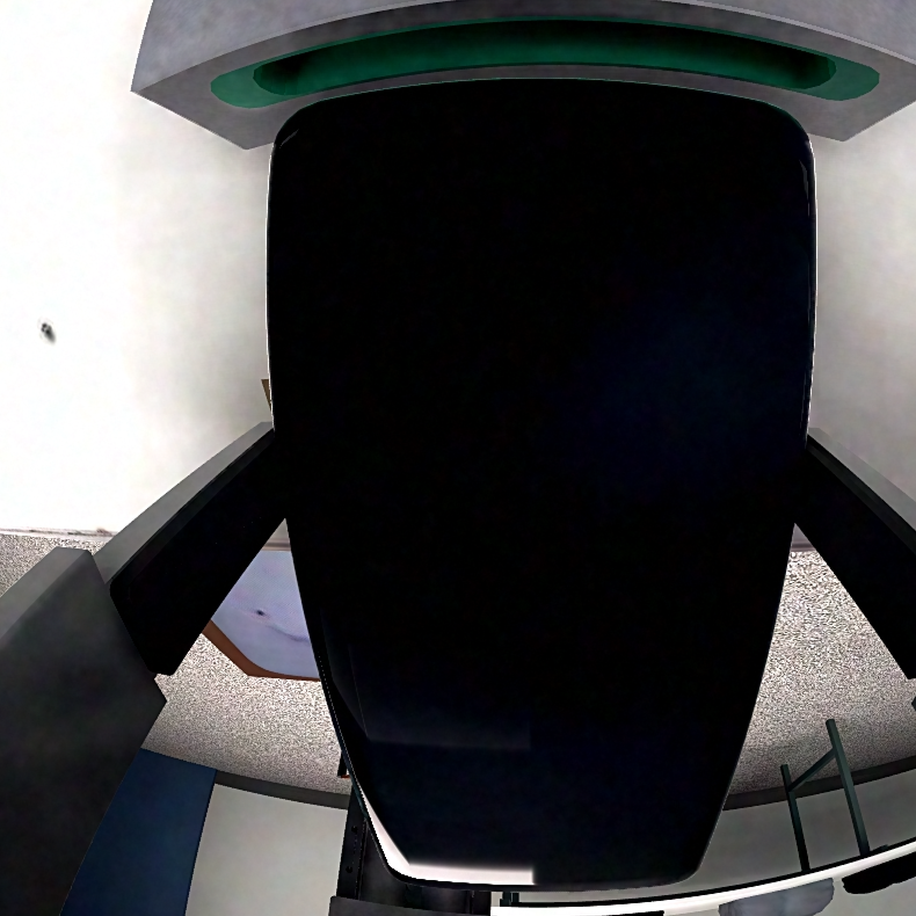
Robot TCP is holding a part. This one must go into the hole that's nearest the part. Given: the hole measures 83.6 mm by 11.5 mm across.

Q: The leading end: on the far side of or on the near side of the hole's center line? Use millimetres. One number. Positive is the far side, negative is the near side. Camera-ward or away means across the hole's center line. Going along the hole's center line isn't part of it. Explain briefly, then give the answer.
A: Leading end at (542, 82), hole at (543, 42)
Gap along the axis ≈ 2.8 mm
Pushed straight in, it lands at (542, 67)
Its miss has a component of 25.5 px to the far side
Scale that way ≈ 3.34 px/mm
Offset = 25.5 / 3.34 = 7.6 mm
Final answer: 7.6

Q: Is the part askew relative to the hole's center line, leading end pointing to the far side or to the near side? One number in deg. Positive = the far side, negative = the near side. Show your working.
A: If it were straight, the part would be seen about 61° from end-on
It's seen about 62° from end-on
Its back end leans 62 - 61 = 1° to the far side, so its leading end points to the near side
Final answer: -1

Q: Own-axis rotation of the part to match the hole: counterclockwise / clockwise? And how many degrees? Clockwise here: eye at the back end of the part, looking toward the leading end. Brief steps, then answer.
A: Across its leading end, its midline runs from (304, 108) to (781, 110)
Matched to the hole, that would run from (305, 109) to (782, 109)
So it's rolled about 1° clockwise
Final answer: counterclockwise, 1°

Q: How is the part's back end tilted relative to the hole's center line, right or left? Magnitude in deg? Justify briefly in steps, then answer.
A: Leading end at (542, 82)
50 mm back along its center line: (540, 409)
If it were straight, that would be at (546, 410)
The difference has a component of 6.3 px left
At about 6.98 px/mm, that's 6.3 / 6.98 = 0.9 mm
Its back end leans asin(0.9 / 50) = 1° that way, so its leading end points right
Final answer: left, 1°
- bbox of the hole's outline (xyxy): [240, 63, 848, 100]
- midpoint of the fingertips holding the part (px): (539, 458)
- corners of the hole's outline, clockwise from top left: (240, 71), (848, 63), (813, 93), (276, 100)
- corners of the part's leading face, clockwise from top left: (293, 98), (793, 100), (771, 119), (315, 117)
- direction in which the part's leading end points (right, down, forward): [0.01, -0.95, -0.31]
